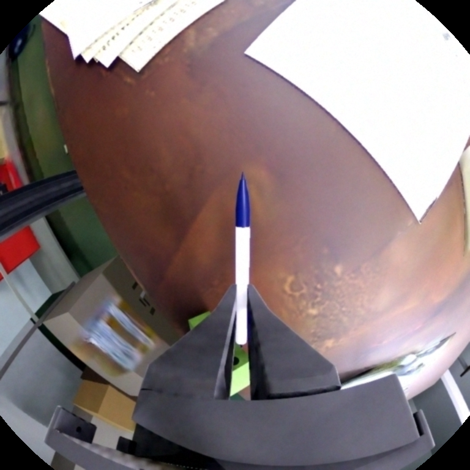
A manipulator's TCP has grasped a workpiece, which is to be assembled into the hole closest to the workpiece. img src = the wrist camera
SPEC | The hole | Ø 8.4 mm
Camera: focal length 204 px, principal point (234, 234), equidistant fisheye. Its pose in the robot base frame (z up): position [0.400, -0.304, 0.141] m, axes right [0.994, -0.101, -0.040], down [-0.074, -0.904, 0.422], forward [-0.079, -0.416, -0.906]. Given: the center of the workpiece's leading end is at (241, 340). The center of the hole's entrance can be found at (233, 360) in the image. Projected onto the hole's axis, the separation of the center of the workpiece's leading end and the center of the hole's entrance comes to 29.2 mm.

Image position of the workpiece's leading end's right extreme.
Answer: (246, 340)

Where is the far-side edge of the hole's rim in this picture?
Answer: (233, 356)

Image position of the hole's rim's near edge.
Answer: (233, 365)

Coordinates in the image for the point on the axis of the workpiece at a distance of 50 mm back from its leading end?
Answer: (242, 276)

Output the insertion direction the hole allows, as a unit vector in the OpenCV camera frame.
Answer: [0.01, 0.91, 0.42]

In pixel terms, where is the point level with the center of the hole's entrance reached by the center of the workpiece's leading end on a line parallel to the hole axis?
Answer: (240, 361)

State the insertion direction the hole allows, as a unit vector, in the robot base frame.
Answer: [-0.09, -1.00, 0.00]

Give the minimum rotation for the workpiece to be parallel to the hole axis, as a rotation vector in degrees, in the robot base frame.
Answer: [11, -1, 0]

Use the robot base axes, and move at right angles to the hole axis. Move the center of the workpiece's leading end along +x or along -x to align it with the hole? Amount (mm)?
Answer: -x, 5 mm

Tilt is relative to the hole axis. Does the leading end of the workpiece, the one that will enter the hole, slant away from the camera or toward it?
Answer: toward

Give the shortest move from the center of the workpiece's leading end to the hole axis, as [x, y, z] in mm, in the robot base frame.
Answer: [-5.2, 0.5, -0.1]

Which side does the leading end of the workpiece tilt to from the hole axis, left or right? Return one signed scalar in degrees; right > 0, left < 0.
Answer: 0

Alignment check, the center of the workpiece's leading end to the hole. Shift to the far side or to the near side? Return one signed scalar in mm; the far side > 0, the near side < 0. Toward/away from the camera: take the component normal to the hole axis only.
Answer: 0

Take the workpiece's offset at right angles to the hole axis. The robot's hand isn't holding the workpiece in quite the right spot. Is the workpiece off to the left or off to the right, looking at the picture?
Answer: It's off to the right.

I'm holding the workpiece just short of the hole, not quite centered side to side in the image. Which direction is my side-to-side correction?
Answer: Leftward.
